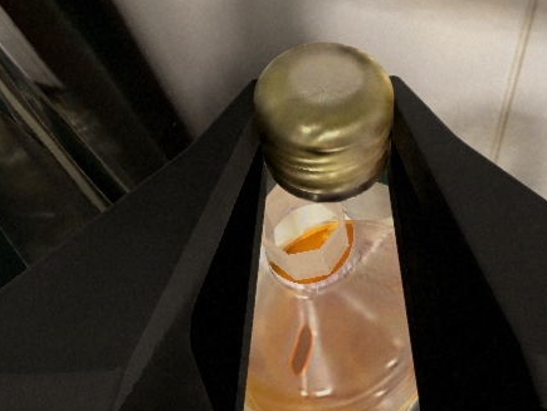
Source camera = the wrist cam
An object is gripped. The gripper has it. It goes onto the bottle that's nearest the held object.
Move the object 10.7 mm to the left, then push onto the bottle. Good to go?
Not yet. Tilt the object's tail end 6° to the left and 2° further from the camera, pivoting on its lower end. Then make that move, and guide it straight on.

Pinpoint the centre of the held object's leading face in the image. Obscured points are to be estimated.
(326, 141)

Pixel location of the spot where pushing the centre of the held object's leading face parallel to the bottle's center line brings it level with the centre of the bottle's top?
(339, 201)
